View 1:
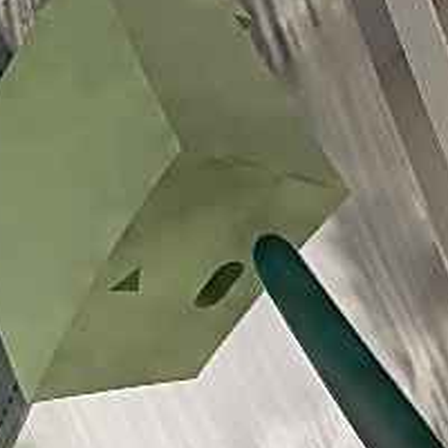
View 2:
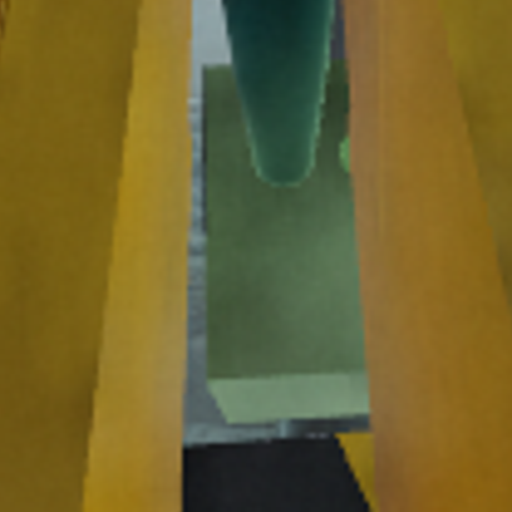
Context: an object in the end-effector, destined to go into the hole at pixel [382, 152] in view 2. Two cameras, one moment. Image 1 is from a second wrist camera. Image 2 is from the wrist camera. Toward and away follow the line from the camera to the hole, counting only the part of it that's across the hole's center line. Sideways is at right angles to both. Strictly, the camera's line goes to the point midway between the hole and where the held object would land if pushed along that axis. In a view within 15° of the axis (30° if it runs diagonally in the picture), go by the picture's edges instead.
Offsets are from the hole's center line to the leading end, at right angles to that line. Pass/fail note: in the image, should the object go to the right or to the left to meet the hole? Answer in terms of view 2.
To the right
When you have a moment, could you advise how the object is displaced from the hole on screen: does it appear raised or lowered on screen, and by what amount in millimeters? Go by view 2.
Lowered, 2.4 mm
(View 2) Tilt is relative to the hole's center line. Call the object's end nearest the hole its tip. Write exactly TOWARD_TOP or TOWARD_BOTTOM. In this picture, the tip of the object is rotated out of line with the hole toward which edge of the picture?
TOWARD_BOTTOM
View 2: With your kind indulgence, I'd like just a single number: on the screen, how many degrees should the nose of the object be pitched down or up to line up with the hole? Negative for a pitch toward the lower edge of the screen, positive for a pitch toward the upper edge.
+2.9°
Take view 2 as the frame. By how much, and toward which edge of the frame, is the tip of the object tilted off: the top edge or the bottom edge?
2.9° toward the bottom edge
